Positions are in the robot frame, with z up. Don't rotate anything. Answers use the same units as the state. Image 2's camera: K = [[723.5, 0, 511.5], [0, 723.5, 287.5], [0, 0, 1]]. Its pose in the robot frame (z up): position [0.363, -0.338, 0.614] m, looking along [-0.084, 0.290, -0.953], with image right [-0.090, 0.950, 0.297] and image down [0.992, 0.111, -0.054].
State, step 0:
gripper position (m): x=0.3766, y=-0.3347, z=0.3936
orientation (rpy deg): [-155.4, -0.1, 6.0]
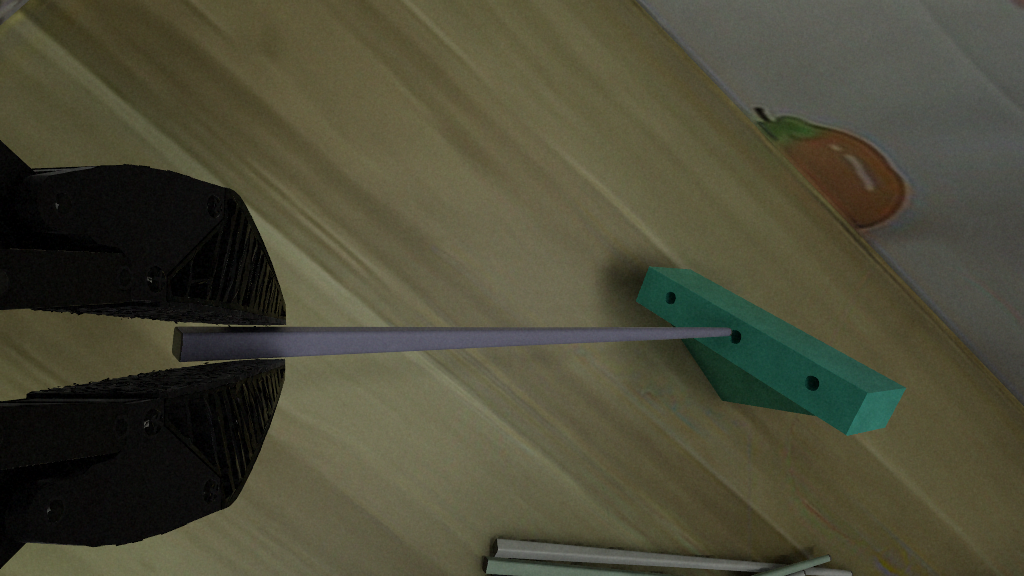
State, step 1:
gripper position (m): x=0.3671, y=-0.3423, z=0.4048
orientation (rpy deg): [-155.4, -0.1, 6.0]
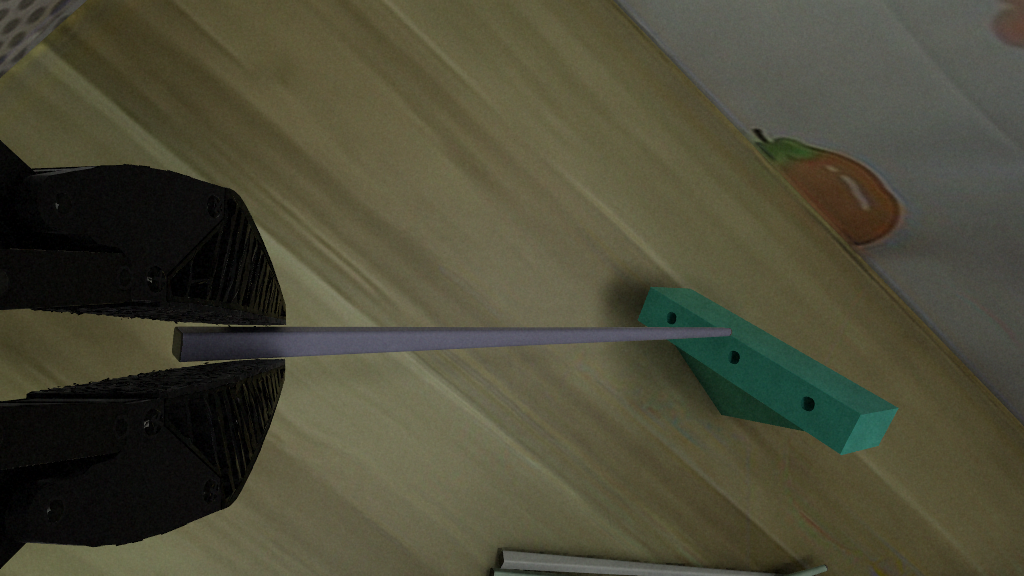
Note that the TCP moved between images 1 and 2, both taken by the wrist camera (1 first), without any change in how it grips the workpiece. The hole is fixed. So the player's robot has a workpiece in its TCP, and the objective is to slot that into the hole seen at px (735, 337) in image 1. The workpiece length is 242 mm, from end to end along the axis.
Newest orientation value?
[-155.4, -0.1, 6.0]

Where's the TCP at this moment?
x=0.3671, y=-0.3423, z=0.4048

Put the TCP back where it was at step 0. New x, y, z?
x=0.3766, y=-0.3347, z=0.3936

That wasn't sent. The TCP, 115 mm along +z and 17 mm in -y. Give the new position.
x=0.3671, y=-0.3593, z=0.5198
